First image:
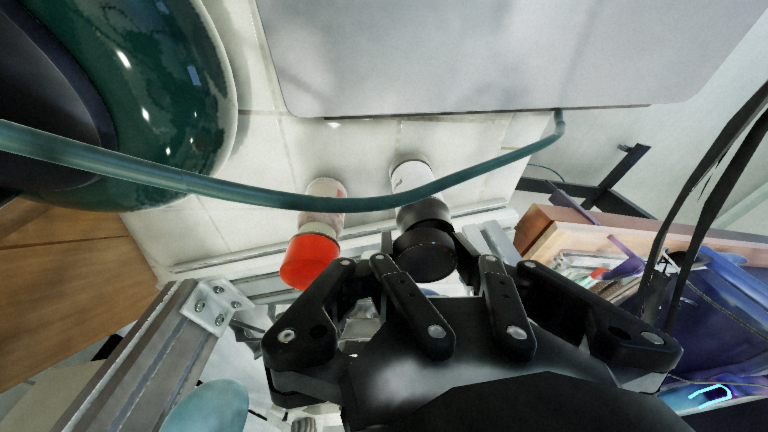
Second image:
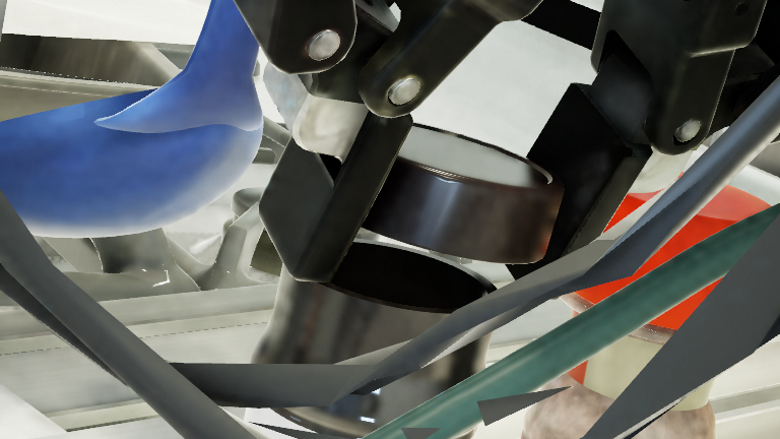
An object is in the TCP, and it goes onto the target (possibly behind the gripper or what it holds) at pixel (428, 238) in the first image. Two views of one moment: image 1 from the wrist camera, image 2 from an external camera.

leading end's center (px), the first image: [422, 249]
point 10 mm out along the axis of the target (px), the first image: [431, 248]
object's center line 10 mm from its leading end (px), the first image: [423, 261]
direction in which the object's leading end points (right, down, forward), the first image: [0.02, -0.65, 0.76]
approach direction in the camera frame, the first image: [-0.06, -0.65, 0.76]
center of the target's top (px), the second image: [393, 272]
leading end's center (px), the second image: [426, 221]
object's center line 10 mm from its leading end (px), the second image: [441, 170]
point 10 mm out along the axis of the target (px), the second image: [404, 220]
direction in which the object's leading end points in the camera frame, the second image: [-0.26, 0.94, 0.22]
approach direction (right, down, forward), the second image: [-0.20, 0.95, 0.26]
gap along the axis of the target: 9 mm
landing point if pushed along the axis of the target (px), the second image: [416, 269]
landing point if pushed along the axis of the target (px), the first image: [419, 240]

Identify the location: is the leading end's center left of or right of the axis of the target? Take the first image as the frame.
left

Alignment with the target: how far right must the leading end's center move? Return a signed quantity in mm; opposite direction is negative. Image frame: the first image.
6

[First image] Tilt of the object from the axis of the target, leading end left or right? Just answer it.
right

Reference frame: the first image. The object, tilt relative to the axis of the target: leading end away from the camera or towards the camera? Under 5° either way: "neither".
neither

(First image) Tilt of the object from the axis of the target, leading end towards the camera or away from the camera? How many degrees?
away, 1°

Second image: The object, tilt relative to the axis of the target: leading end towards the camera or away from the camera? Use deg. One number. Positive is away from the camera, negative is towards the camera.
-2

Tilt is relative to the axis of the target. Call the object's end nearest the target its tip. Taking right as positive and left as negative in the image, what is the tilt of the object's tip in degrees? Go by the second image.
-4°

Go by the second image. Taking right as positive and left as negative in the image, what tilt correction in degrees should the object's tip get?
4°
